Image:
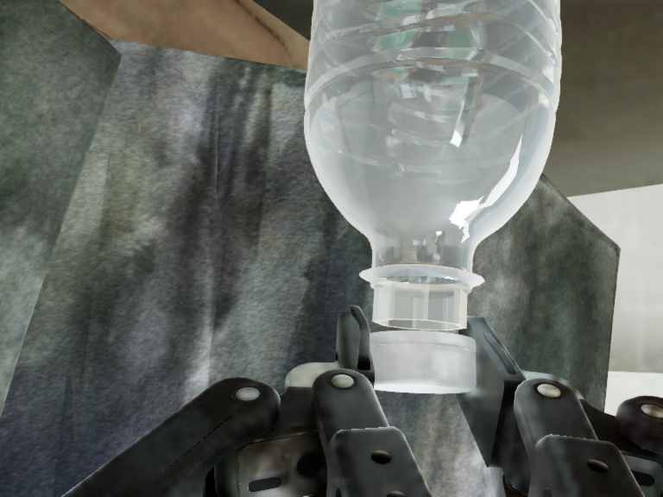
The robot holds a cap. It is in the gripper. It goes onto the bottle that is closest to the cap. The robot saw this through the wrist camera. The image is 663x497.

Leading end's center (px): (417, 339)
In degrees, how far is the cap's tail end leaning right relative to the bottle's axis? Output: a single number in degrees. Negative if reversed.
1.8
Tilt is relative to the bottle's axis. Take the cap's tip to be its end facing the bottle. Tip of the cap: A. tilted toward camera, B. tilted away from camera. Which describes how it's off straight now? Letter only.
B
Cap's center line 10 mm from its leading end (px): (416, 380)
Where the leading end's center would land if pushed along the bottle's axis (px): (417, 325)
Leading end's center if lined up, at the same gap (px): (419, 339)
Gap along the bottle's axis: 3.5 mm
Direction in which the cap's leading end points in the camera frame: [0.05, -0.96, 0.29]
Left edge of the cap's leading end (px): (360, 338)
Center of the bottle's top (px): (419, 325)
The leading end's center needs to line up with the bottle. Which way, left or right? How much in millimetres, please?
Right, 0.4 mm
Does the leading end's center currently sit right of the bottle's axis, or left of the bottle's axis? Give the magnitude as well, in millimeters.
Left, 0.4 mm
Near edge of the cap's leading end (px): (417, 330)
